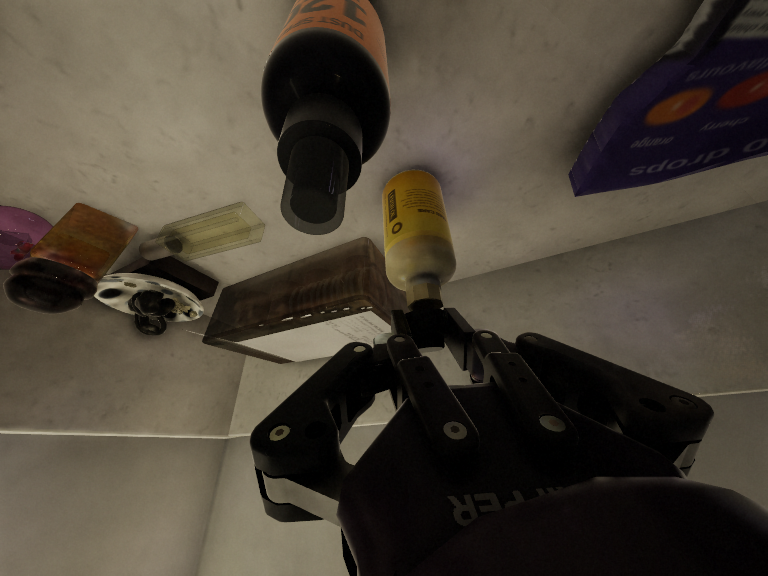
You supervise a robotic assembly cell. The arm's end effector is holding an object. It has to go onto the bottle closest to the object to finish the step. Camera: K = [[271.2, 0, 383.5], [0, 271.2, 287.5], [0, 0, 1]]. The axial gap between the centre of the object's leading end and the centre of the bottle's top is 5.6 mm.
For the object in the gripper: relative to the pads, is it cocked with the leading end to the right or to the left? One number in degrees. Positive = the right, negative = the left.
0
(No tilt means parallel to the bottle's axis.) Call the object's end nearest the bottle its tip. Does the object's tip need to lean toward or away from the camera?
It needs to lean away from the camera.
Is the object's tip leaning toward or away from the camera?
It's leaning toward the camera.
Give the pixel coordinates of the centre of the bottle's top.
(425,306)
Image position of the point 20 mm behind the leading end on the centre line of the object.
(428,348)
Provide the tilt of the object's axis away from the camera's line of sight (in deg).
74 degrees
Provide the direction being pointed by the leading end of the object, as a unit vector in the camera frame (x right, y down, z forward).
[-0.07, -0.92, 0.38]
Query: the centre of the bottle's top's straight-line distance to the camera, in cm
16.8 cm
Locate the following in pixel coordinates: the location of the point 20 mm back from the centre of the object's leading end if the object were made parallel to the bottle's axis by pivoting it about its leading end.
(427,347)
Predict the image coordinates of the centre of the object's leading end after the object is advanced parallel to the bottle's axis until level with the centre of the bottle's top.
(422,307)
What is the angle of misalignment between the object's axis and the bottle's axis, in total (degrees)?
9 degrees
